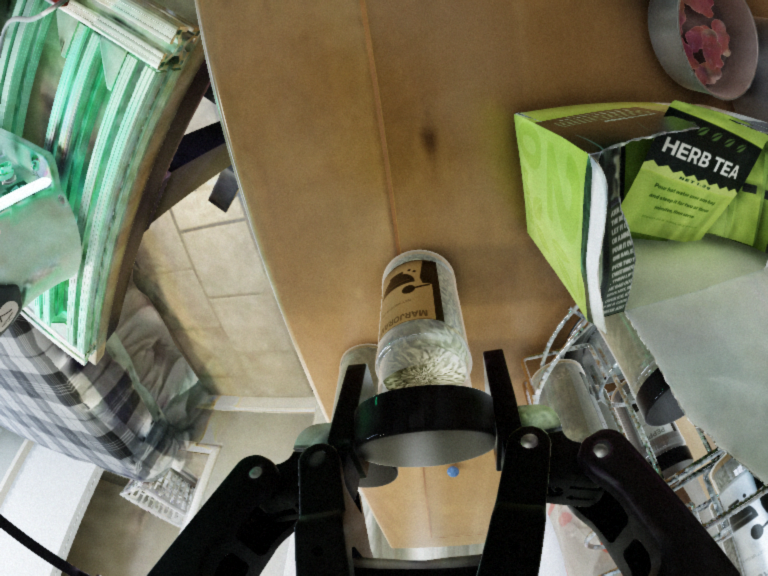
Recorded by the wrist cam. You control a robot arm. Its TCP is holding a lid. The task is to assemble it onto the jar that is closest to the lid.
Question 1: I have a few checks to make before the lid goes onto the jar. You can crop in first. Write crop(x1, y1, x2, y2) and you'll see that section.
crop(220, 186, 610, 576)
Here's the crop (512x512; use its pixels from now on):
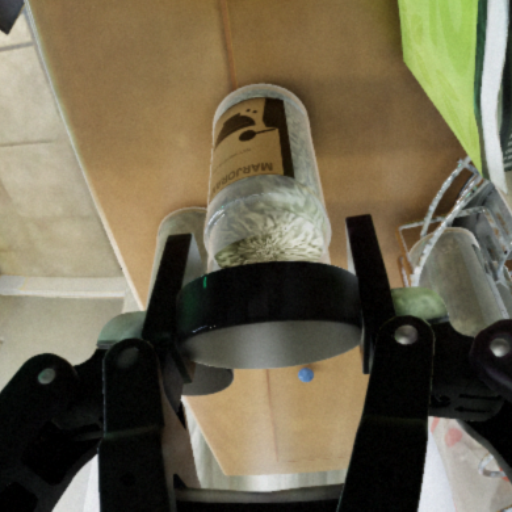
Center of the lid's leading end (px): (269, 299)
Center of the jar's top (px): (268, 250)
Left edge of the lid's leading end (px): (177, 304)
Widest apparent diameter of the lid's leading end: 185 px
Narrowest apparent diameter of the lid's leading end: 66 px
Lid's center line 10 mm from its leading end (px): (271, 338)
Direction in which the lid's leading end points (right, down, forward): [-0.01, -0.75, 0.66]
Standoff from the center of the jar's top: 37.7 mm
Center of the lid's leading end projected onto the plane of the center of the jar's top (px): (264, 195)
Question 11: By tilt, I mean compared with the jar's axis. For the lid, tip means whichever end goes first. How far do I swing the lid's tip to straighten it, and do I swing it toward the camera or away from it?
14°, away from the camera
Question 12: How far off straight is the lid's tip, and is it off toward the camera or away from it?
14°, toward the camera
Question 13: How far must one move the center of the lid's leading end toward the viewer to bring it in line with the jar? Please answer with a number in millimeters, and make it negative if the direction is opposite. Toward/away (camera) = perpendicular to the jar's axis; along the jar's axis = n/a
-25.3
